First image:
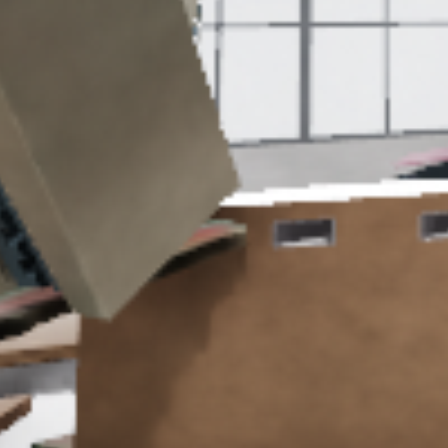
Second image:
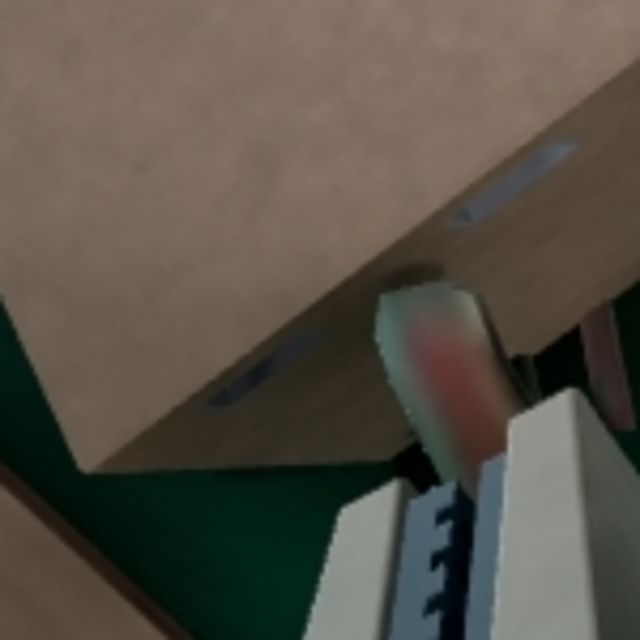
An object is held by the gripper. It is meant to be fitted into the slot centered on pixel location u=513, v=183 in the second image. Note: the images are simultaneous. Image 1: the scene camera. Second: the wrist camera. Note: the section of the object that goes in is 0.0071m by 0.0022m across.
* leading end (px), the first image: (236, 229)
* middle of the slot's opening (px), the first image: (303, 233)
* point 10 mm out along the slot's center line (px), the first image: (255, 242)
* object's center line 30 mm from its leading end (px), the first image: (33, 303)
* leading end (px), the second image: (403, 283)
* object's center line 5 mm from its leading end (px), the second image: (444, 358)
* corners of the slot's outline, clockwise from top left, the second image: (449, 220), (551, 143), (577, 146), (476, 222)
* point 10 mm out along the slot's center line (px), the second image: (593, 331)
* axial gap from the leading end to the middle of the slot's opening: 1.3 mm
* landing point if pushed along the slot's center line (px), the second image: (393, 264)
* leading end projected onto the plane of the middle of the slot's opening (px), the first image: (242, 227)

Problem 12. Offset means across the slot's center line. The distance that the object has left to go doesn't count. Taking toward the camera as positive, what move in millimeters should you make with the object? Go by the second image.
2.8 mm

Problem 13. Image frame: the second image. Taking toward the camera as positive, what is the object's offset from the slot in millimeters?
-2.8 mm

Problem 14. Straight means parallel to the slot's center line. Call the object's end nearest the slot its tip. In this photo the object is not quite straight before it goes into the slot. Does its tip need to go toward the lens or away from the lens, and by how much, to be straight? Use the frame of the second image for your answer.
Away from the lens, 8°

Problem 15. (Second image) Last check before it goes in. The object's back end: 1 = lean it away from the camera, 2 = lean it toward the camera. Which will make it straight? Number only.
2

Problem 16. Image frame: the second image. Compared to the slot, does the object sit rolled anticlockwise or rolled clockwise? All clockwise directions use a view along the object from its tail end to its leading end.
clockwise

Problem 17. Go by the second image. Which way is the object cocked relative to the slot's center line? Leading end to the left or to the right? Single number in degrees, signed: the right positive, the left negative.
-1

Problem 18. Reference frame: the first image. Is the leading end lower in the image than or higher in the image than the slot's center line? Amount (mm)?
higher, 2.1 mm

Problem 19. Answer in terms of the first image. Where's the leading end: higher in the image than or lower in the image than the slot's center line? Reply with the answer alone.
higher
